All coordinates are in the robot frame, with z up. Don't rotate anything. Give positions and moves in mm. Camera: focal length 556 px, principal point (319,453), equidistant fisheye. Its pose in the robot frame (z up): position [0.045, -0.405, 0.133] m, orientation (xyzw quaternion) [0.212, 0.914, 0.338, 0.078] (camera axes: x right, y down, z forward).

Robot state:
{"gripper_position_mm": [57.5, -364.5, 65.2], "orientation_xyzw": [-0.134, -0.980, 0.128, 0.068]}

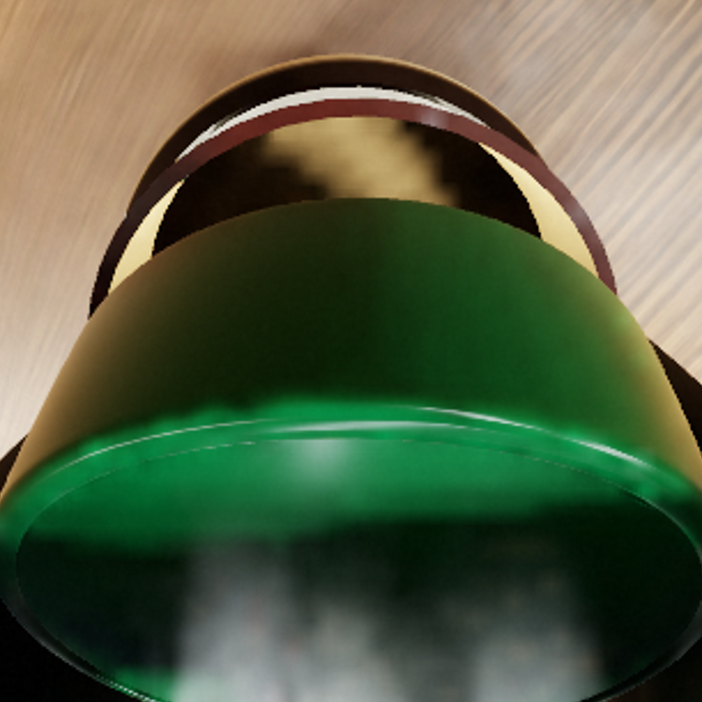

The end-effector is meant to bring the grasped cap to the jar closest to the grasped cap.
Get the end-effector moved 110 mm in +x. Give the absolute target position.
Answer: [167.5, -364.5, 65.2]

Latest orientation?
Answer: [-0.134, -0.980, 0.128, 0.068]
